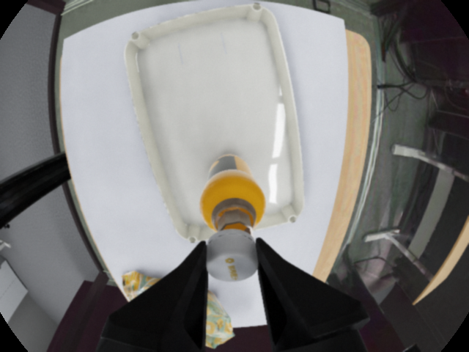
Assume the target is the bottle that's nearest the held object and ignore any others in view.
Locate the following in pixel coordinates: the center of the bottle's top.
(235, 236)
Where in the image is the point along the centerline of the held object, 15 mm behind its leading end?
(232, 264)
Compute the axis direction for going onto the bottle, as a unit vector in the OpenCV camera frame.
[-0.06, -0.35, 0.94]
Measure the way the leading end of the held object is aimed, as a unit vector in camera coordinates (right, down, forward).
[-0.05, -0.46, 0.88]
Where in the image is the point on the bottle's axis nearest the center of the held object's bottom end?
(237, 247)
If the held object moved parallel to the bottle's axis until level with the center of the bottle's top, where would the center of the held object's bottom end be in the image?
(230, 234)
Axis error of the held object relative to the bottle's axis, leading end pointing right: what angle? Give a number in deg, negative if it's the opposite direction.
+1
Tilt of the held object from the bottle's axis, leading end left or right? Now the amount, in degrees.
right, 1°
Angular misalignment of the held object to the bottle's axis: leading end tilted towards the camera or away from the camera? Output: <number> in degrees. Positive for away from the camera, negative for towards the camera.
-7
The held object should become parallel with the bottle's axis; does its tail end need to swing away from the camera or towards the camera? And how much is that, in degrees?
towards, 7°
